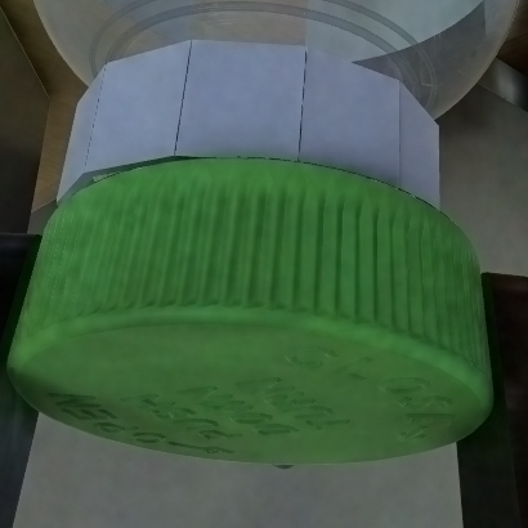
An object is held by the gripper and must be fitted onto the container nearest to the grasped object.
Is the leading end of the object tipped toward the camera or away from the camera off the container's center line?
away

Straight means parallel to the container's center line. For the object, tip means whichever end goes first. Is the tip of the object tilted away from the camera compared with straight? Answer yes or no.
yes

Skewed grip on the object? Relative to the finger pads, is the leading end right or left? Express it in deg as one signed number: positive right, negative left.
0

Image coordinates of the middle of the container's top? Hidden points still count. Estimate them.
(249, 232)

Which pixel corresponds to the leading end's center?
(261, 274)

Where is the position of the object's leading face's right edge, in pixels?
(471, 292)

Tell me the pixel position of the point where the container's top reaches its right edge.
(435, 249)

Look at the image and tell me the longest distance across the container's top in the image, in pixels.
383 px

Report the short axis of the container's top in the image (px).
120 px

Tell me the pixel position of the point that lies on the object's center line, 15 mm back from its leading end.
(252, 383)

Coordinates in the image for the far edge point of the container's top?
(246, 279)

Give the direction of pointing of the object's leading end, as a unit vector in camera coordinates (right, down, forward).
[0.05, -0.81, 0.58]

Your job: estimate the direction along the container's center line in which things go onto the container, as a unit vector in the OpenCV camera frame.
[0.07, -0.90, 0.43]

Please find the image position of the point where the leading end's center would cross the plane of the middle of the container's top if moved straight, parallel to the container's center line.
(264, 235)
